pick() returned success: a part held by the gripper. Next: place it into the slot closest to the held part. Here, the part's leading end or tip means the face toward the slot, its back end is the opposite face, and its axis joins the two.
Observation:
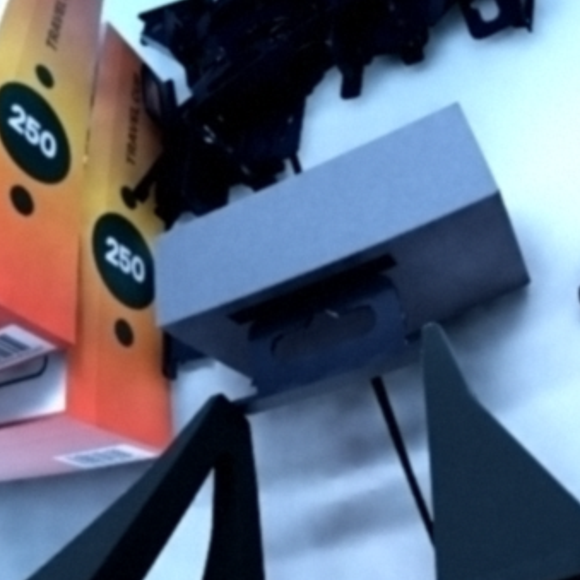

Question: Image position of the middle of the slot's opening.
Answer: (309, 292)

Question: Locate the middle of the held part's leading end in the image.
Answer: (316, 297)

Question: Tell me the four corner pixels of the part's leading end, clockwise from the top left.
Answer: (251, 319), (383, 270), (385, 273), (255, 321)

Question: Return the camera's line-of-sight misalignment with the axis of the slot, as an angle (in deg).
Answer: 61

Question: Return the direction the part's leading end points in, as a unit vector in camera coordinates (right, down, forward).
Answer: [-0.14, -0.71, 0.69]

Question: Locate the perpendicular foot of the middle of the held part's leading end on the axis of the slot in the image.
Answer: (310, 295)

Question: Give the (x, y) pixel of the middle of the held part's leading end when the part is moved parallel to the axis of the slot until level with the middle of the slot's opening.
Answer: (316, 294)

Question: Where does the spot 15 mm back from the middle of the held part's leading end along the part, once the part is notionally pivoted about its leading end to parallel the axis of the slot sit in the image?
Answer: (326, 350)

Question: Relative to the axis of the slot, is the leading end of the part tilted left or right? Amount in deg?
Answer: 1 deg right

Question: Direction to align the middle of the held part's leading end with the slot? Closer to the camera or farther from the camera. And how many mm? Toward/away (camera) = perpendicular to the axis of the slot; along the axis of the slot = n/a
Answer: 1.8 mm closer
